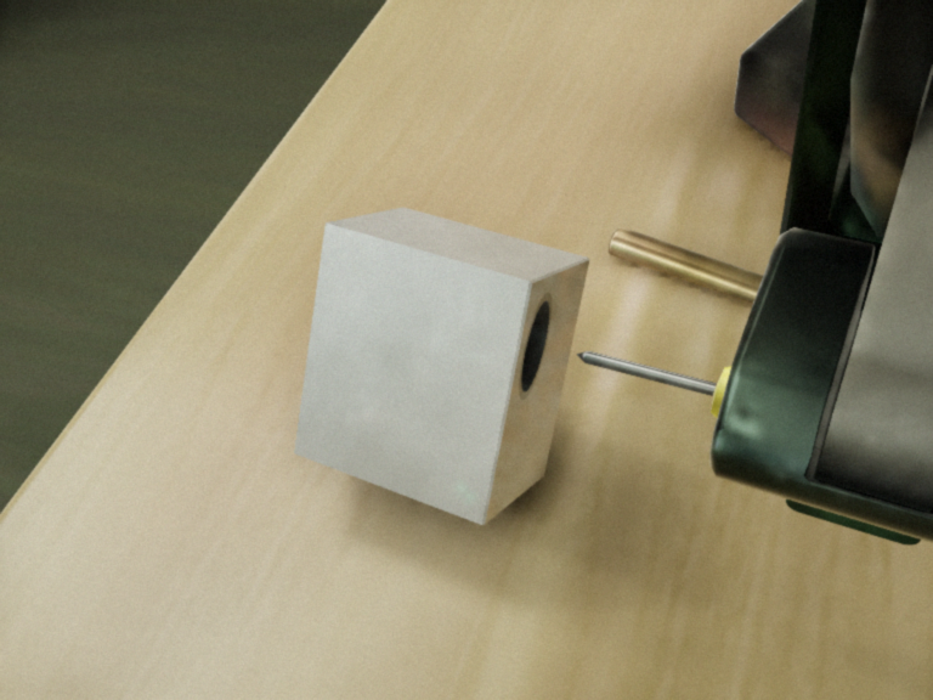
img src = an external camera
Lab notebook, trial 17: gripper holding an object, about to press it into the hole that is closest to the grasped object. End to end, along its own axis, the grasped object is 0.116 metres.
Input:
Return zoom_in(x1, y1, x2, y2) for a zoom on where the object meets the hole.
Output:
zoom_in(480, 220, 750, 490)
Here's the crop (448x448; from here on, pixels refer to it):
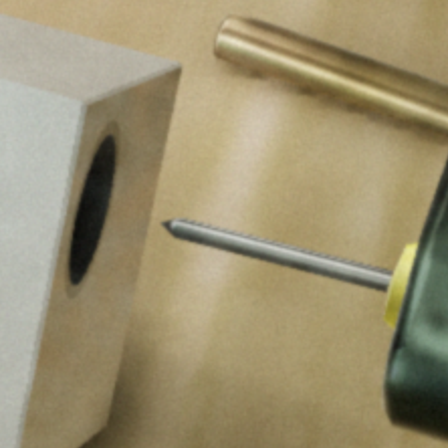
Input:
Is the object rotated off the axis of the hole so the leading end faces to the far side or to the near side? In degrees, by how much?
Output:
far side, 2 degrees
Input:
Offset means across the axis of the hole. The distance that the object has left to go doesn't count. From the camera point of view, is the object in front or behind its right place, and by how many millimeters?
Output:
In front, 2.1 mm
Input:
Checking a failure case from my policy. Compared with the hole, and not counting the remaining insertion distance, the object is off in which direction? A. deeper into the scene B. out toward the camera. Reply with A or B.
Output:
B
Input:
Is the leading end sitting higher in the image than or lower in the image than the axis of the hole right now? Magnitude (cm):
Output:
higher, 0.09 cm
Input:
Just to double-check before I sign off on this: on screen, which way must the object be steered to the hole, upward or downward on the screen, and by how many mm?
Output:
Downward, 0.9 mm
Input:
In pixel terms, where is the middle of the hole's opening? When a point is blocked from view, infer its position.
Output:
(92, 210)
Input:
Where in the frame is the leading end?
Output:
(159, 223)
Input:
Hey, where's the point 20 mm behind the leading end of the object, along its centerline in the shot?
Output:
(327, 266)
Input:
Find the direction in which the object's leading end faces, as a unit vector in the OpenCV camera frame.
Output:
[-0.88, -0.23, 0.40]
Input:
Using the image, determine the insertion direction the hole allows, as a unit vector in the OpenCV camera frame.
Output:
[-0.89, -0.28, 0.37]
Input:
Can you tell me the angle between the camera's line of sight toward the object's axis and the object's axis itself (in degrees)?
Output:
72 degrees
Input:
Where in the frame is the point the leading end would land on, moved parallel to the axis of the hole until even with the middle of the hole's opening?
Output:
(89, 201)
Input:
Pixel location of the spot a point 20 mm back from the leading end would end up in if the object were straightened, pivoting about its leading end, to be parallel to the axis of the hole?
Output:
(326, 274)
